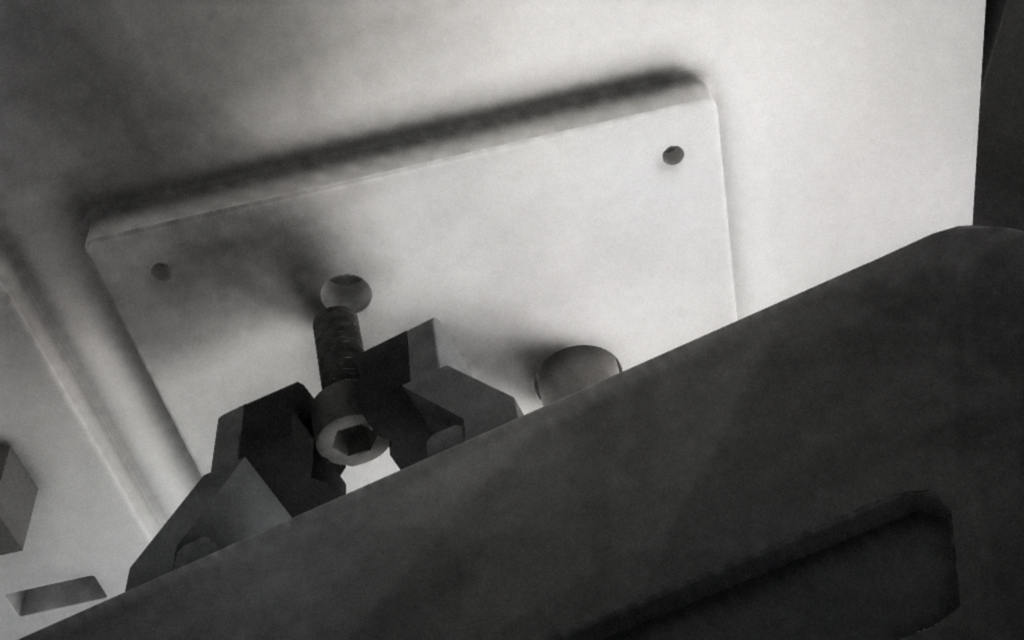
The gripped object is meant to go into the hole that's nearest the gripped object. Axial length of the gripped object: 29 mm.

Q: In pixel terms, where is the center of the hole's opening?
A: [346, 295]
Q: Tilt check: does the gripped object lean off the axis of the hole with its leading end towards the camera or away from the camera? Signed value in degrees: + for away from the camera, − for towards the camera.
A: -5
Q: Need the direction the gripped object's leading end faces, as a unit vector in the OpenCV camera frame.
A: [-0.21, -0.68, 0.70]
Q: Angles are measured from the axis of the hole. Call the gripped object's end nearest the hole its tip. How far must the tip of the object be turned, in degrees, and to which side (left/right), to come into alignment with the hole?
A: 6 degrees, right
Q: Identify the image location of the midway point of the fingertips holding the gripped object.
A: [350, 390]
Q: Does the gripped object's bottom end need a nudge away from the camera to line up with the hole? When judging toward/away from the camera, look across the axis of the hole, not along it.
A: No
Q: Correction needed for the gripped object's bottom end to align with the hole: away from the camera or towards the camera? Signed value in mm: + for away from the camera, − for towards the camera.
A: -4
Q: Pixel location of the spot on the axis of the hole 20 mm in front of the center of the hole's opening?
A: [347, 367]
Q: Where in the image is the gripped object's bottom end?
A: [335, 321]
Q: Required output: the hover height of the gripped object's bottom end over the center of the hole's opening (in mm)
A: 3 mm
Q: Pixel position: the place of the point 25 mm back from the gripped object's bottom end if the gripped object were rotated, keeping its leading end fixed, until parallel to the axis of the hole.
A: [336, 416]
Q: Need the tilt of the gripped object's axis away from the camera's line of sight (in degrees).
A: 44 deg
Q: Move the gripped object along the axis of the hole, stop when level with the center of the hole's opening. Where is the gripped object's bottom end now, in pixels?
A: [335, 312]
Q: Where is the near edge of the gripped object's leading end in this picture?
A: [335, 304]
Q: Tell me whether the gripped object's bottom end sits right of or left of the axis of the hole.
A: Left
